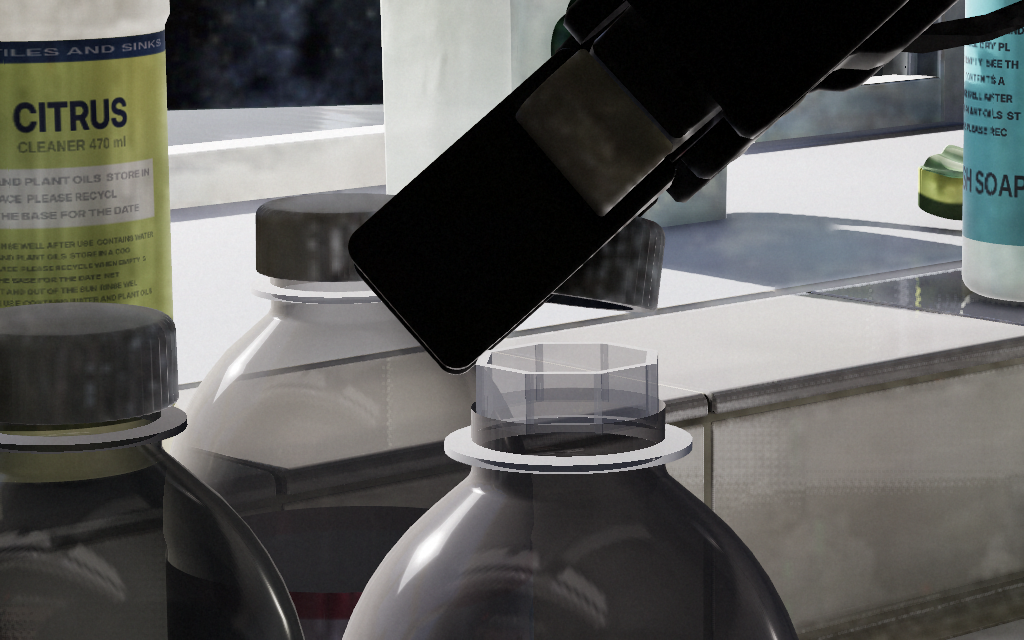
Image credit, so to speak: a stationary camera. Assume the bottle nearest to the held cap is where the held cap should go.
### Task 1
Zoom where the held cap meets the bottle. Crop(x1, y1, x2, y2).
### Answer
crop(390, 70, 830, 510)
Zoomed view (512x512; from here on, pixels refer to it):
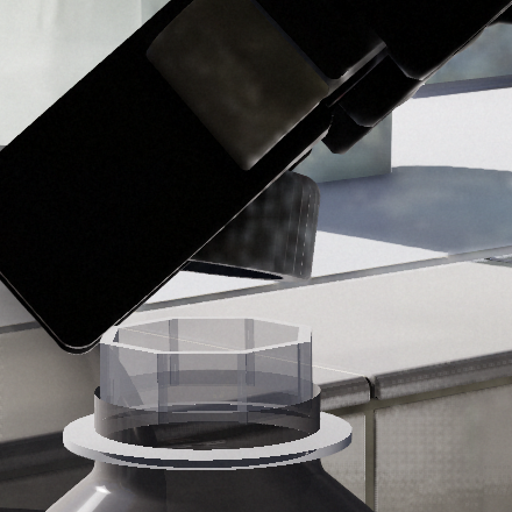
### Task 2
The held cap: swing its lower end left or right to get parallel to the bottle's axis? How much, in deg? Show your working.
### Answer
Lower end at (176, 264)
10 mm back along its center line: (188, 175)
If it were straight, that would be at (175, 174)
The difference has a component of 12.6 px right
At about 9.04 px/mm, that's 12.6 / 9.04 = 1.4 mm
Its upper end leans asin(1.4 / 10) = 8° that way, so its lower end points left
=> right, 8°
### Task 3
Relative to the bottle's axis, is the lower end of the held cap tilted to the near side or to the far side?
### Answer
near side
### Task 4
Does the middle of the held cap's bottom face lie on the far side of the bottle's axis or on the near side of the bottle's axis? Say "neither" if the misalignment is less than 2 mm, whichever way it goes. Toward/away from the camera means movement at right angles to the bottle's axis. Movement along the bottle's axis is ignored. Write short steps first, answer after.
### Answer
Lower end at (176, 264), bottle at (206, 333)
Gap along the axis ≈ 7.1 mm
Pushed straight on, it lands at (177, 327)
Its miss has a component of 6.3 px to the far side
Scale that way ≈ 1.6 px/mm
Offset = 6.3 / 1.6 = 3.9 mm
=> far side
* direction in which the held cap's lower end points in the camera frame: [-0.13, 0.99, -0.04]
